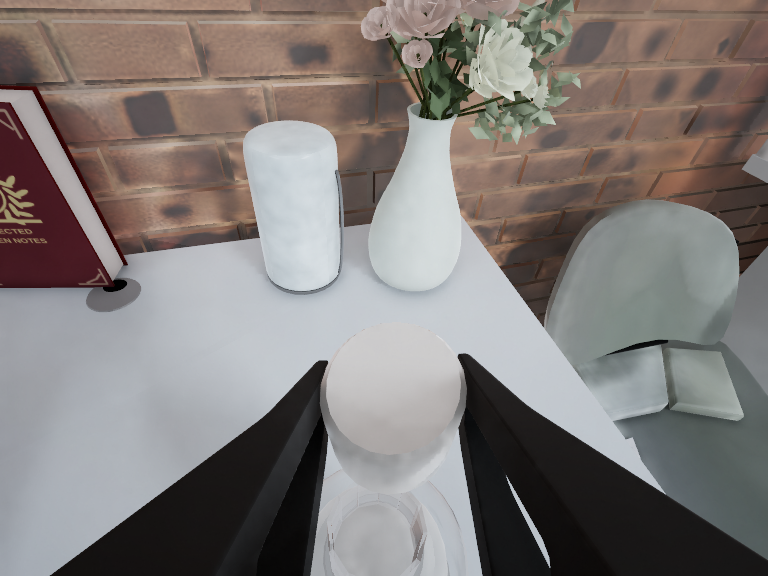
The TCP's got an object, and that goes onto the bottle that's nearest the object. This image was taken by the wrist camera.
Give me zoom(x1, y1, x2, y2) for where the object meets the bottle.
zoom(180, 266, 490, 576)
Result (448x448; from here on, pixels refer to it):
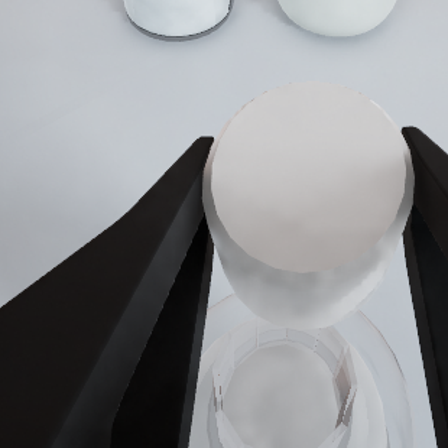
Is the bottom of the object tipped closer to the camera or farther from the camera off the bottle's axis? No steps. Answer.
farther
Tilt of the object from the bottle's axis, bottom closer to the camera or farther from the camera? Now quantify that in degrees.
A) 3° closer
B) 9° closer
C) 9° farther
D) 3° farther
C
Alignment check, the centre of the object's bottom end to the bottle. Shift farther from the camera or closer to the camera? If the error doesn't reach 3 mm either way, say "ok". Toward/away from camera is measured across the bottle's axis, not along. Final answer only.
closer
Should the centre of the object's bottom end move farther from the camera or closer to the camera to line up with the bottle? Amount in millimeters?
closer, 19 mm
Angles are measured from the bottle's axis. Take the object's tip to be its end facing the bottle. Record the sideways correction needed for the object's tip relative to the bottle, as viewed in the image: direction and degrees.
Left, 3°
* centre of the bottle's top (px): (285, 377)
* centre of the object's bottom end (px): (307, 228)
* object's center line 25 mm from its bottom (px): (307, 179)
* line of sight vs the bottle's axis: 15°
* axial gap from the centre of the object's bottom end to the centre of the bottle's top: 33 mm
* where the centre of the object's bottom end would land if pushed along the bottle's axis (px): (297, 292)
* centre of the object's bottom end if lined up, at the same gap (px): (293, 323)
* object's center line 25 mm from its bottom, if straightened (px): (317, 160)
